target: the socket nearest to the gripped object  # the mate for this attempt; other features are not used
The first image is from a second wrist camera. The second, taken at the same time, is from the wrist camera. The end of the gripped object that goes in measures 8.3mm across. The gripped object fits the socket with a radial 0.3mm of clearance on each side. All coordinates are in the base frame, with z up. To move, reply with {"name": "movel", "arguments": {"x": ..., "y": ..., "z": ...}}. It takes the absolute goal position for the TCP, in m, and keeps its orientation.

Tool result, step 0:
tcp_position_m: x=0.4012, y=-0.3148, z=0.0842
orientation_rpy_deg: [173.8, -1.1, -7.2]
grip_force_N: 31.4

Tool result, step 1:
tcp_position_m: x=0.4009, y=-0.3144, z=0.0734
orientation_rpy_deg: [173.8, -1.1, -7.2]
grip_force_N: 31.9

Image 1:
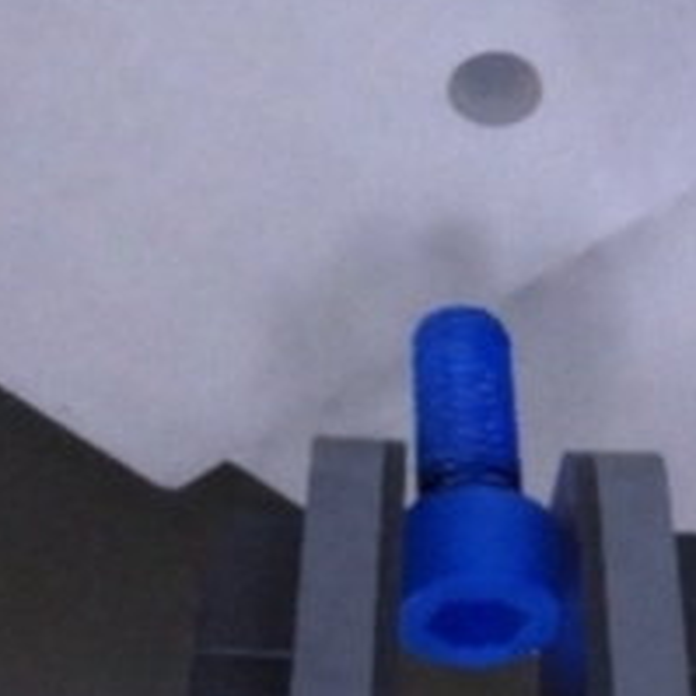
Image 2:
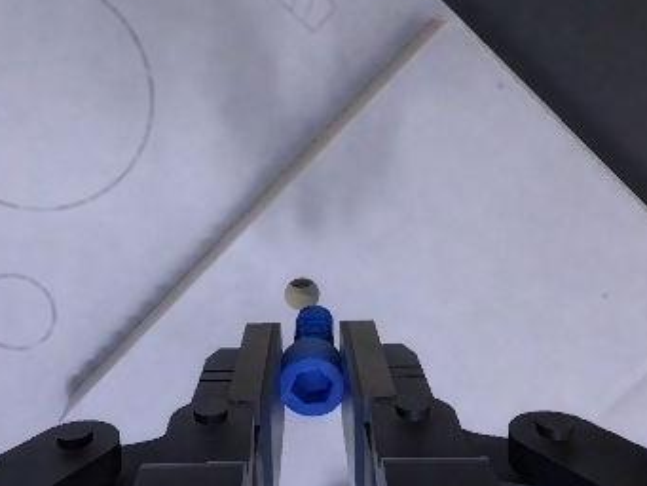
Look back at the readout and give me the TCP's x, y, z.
x=0.4009, y=-0.3144, z=0.0734
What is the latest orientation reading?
[173.8, -1.1, -7.2]
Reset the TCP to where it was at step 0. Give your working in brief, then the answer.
Now at x=0.4009, y=-0.3144, z=0.0734
Move by x=0.0003, y=-0.0004, z=0.0108
x: 0.4009 + 0.0003 = 0.4012
y: -0.3144 - 0.0004 = -0.3148
z: 0.0734 + 0.0108 = 0.0842
Final answer: {"name": "movel", "arguments": {"x": 0.4012, "y": -0.3148, "z": 0.0842}}
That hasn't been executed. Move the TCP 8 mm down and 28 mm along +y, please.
{"name": "movel", "arguments": {"x": 0.4009, "y": -0.2864, "z": 0.0654}}
